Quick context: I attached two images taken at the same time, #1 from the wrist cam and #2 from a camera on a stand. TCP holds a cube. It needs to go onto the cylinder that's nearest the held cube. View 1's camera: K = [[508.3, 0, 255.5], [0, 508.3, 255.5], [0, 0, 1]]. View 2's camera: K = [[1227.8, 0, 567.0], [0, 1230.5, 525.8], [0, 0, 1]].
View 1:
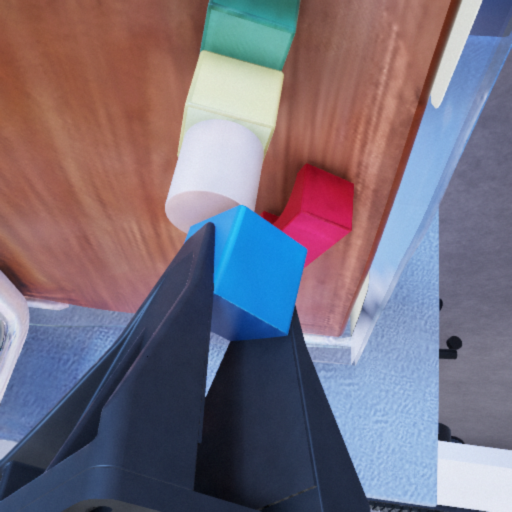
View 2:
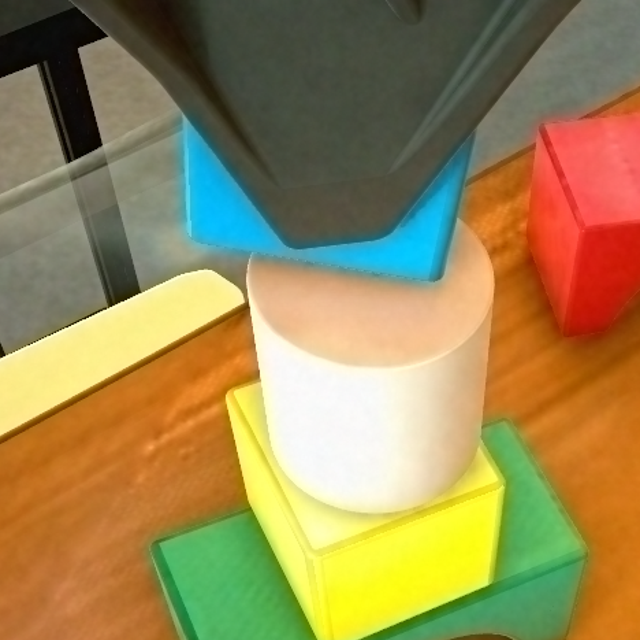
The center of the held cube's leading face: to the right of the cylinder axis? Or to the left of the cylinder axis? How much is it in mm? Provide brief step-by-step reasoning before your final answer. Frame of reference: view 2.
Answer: Leading end at [329, 171], cylinder at [372, 273]
Gap along the axis ≈ 3.4 mm
Pushed straight on, it lands at [331, 192]
Its miss has a component of 37.3 px left
Scale that way ≈ 8.54 px/mm
Offset = 37.3 / 8.54 = 4.4 mm
Answer: left, 4.4 mm
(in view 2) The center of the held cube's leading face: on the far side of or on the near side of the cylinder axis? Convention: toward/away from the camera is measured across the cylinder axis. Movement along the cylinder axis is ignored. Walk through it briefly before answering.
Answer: View 2: leading end at [329, 171], cylinder at [372, 273]
View 1: leading end at [248, 238], cylinder at [208, 218]
Let g be the gap along the axis, d the offset away from view 2's camera, and s the offset to the right in view 2
s ≈ -4.4 mm
In view 2 it looks 11.9 mm out along the axis: 0.69 g + 0.73 d + 0.02 s = 11.9
In view 1 it looks 13.9 mm across the axis (right is positive): 0.92 d - 0.39 s = 13.9
Solving: g = 3.4 mm, d = 13.2 mm
Answer: far side
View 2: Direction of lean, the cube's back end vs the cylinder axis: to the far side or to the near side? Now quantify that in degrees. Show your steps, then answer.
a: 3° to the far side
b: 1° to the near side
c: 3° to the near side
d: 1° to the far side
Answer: Leading end at [329, 171]
10 mm back along its center line: [335, 107]
If it were straight, that would be at [325, 102]
The difference has a component of 3.9 px to the near side
At about 6.02 px/mm, that's 3.9 / 6.02 = 0.6 mm
Its back end leans asin(0.6 / 10) = 3° that way, so its leading end points to the far side
Answer: c
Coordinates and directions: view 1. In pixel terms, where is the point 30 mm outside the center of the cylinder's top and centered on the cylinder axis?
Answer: [189, 301]
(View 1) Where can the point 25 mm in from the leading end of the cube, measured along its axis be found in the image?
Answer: [226, 308]
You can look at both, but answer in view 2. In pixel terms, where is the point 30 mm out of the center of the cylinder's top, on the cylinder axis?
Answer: [365, 54]
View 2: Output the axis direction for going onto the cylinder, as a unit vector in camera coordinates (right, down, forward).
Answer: [-0.11, 0.53, 0.84]
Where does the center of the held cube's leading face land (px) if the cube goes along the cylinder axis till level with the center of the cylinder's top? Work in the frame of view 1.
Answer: [249, 229]
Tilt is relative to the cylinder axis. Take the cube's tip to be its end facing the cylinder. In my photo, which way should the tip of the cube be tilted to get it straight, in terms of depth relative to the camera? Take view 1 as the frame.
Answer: Away from the camera
